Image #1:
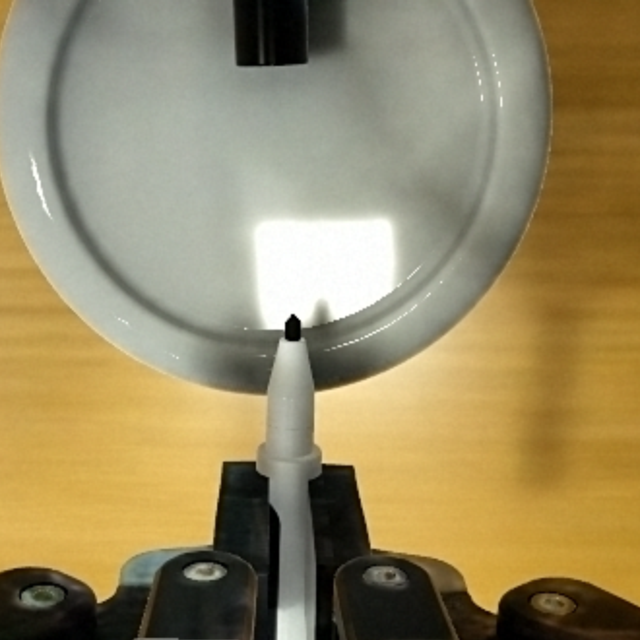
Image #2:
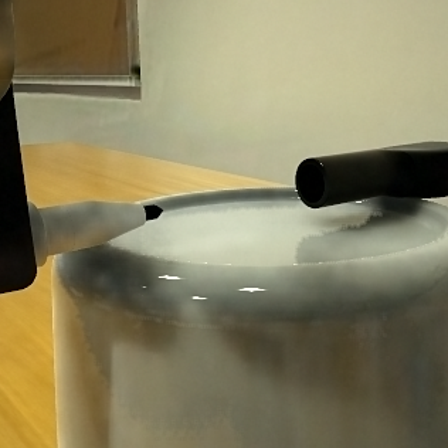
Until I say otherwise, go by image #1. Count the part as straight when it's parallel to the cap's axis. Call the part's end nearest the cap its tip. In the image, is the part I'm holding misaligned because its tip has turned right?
Yes

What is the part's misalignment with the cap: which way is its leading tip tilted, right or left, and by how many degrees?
Right, 4 degrees

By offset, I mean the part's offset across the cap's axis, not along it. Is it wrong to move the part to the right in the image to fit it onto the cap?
Yes

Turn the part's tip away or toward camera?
away

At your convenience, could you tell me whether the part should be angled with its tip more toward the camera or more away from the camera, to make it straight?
Away
